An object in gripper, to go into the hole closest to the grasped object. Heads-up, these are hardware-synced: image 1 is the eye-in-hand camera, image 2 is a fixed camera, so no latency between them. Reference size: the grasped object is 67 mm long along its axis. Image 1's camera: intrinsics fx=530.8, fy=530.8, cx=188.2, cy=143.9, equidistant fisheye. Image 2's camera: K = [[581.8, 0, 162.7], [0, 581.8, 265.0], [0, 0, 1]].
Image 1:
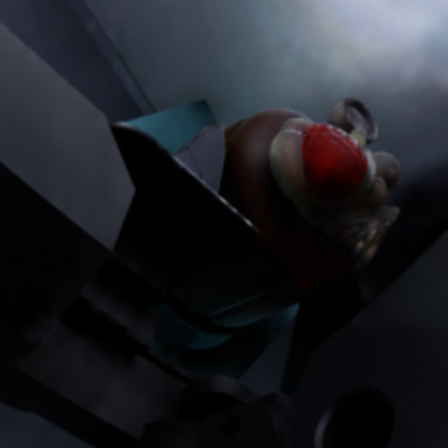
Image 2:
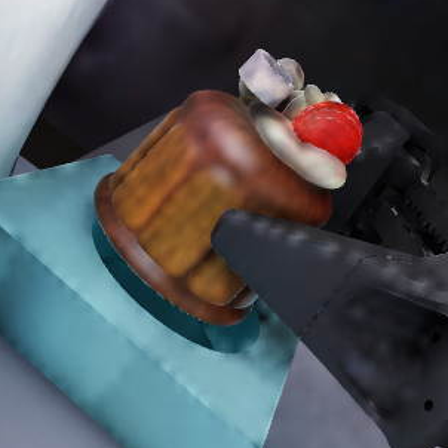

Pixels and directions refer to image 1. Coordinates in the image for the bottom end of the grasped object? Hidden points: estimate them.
x=209, y=241
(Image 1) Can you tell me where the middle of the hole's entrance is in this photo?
x=186, y=250
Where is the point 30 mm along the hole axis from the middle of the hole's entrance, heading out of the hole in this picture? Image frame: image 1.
x=256, y=216
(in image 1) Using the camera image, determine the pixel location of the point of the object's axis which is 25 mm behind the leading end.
x=264, y=215
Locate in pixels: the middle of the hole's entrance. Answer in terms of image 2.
x=179, y=273
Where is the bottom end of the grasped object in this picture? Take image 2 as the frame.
x=172, y=249
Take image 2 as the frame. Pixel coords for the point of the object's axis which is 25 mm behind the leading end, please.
x=223, y=193
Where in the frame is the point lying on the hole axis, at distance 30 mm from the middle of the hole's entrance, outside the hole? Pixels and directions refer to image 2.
x=235, y=203
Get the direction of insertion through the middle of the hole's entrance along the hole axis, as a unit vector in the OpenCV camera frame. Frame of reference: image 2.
[-0.55, 0.71, 0.43]
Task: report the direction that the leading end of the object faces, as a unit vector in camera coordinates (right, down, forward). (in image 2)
[-0.61, 0.66, 0.44]
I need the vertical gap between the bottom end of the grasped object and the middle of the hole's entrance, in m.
0.0043 m
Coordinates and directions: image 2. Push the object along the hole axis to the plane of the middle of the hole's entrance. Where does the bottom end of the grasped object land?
x=164, y=258
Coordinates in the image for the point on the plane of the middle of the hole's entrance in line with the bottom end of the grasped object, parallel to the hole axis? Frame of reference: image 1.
x=200, y=246
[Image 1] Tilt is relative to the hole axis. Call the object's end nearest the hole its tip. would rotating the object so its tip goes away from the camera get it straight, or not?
no
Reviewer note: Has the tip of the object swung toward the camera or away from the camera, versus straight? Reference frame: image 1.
The tip has swung 5° away from the camera.
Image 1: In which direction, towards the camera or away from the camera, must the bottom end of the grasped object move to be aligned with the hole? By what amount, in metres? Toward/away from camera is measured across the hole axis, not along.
towards, 0.0070 m
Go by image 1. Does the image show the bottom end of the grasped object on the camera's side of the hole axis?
no
